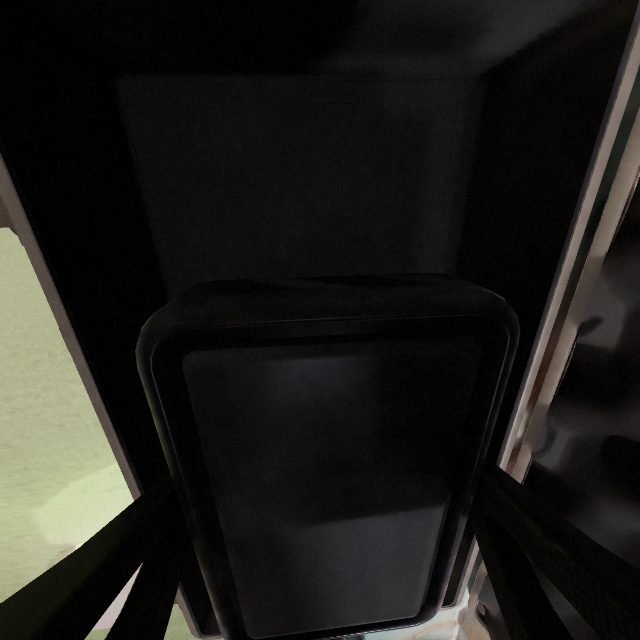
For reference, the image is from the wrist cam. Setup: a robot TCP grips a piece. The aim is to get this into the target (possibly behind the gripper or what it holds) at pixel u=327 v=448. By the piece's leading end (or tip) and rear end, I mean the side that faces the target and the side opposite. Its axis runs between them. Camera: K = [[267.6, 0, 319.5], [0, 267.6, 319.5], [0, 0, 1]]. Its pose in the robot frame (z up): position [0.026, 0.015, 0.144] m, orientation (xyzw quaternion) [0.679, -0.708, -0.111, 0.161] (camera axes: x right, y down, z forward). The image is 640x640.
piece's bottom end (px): (329, 469)
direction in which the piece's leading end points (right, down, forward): [-0.09, -0.37, 0.92]
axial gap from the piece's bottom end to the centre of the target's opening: 3 mm
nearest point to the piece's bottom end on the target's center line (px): (328, 454)
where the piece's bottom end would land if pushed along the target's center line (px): (328, 463)
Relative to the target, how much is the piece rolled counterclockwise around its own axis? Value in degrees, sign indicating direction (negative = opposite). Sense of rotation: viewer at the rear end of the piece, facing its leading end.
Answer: -1
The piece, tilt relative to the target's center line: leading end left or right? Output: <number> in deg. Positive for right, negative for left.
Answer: -1
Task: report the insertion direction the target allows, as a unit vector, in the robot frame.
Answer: [0.00, 0.00, -1.00]
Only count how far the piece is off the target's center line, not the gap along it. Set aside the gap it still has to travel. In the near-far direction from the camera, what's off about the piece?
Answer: It's too far from the camera.
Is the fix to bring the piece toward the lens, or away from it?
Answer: Toward the lens, 8 mm.
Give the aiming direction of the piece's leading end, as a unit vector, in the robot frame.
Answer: [0.00, 0.01, -1.00]
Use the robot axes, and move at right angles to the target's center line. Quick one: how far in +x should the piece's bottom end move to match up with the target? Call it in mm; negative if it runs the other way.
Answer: 8
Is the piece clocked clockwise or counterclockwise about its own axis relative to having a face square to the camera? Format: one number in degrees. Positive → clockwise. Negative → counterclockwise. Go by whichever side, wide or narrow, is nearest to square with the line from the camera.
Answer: 6
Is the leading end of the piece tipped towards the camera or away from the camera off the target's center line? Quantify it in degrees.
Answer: 0°
